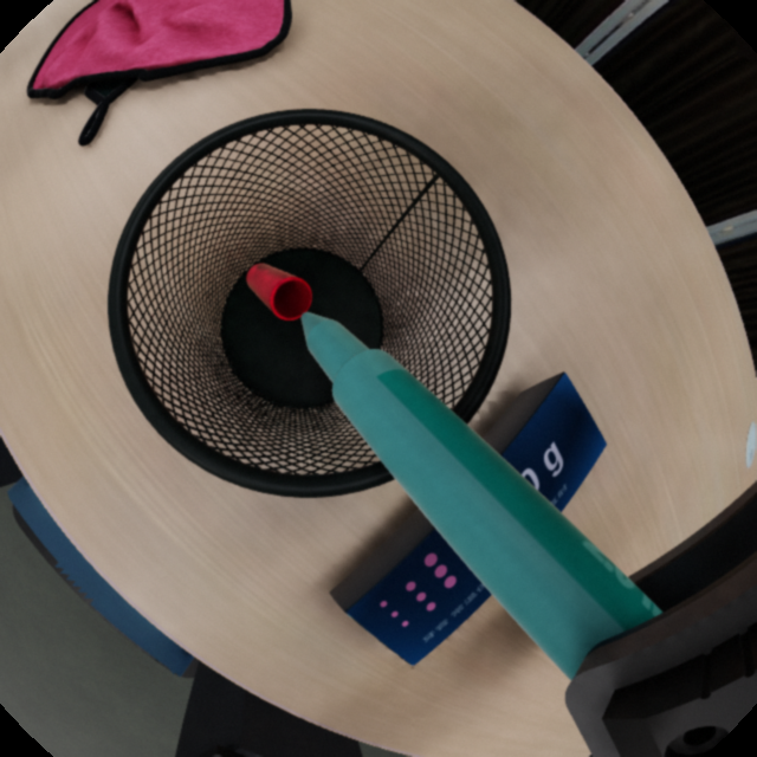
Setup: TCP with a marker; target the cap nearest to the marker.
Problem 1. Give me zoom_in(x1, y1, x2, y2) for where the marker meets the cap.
zoom_in(230, 200, 400, 370)
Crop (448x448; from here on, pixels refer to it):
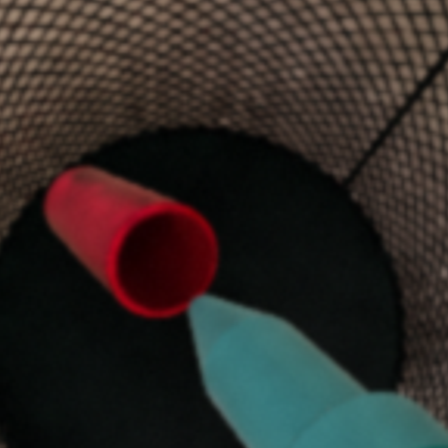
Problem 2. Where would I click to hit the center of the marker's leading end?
(200, 306)
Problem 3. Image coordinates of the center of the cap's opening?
(164, 262)
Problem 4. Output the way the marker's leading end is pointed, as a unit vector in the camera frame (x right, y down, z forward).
[-0.52, -0.53, 0.66]
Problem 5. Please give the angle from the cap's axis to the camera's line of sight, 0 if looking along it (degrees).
25.5 degrees
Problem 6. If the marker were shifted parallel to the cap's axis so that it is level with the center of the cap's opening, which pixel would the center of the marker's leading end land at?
(133, 256)
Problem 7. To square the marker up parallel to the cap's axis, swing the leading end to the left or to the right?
left
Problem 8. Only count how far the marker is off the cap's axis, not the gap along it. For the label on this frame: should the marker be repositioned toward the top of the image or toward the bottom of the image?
Bottom
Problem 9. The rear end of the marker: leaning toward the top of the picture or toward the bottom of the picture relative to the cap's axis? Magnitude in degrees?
down, 6.4 degrees
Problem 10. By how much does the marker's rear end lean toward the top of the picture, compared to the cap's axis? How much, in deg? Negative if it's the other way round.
-6.4
